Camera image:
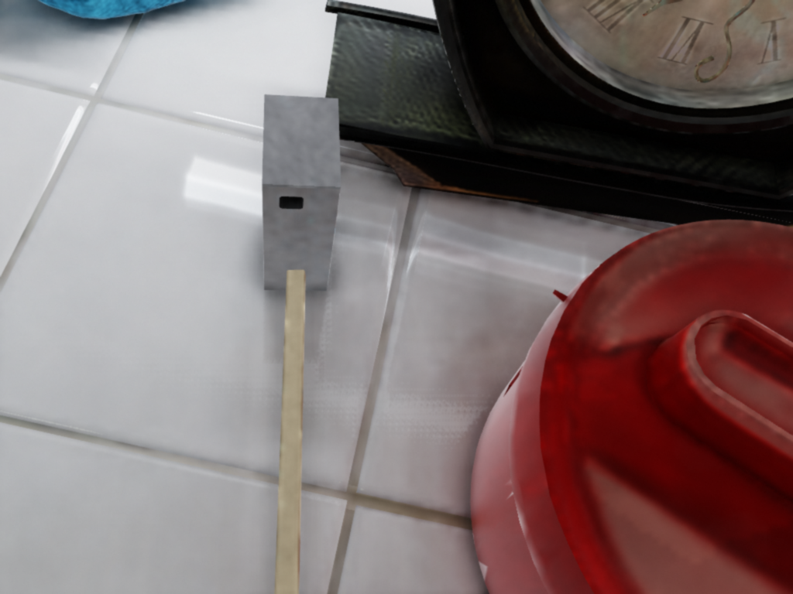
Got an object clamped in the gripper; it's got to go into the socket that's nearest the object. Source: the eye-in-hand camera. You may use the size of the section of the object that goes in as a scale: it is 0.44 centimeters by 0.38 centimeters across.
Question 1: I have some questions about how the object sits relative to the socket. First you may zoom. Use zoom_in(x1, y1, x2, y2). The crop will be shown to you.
zoom_in(160, 150, 390, 380)
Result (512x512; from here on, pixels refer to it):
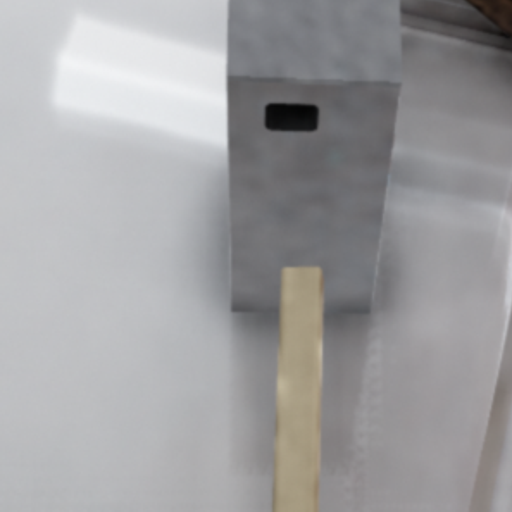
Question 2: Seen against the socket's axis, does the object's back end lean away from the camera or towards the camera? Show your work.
If it were straight, the object would be seen about 60° from end-on
It's seen about 59° from end-on
Its back end leans 60 - 59 = 1° towards the camera, so its leading end points away from the camera
Final answer: Towards
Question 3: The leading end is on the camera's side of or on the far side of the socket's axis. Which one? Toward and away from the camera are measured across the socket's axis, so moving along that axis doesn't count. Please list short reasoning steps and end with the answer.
Leading end at [302, 276], socket at [291, 117]
Gap along the axis ≈ 17.9 mm
Pushed straight in, it lands at [302, 140]
Its miss has a component of 22.3 px away from the camera
Scale that way ≈ 5.03 px/mm
Offset = 22.3 / 5.03 = 4.4 mm
Final answer: Far side
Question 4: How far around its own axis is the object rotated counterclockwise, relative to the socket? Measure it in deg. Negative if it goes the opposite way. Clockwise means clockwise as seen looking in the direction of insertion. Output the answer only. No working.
7
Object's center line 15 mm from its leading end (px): [299, 397]
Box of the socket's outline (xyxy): [264, 102, 319, 132]
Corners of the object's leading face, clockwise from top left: [280, 267], [321, 266], [324, 284], [284, 285]
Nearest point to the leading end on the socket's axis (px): [290, 255]
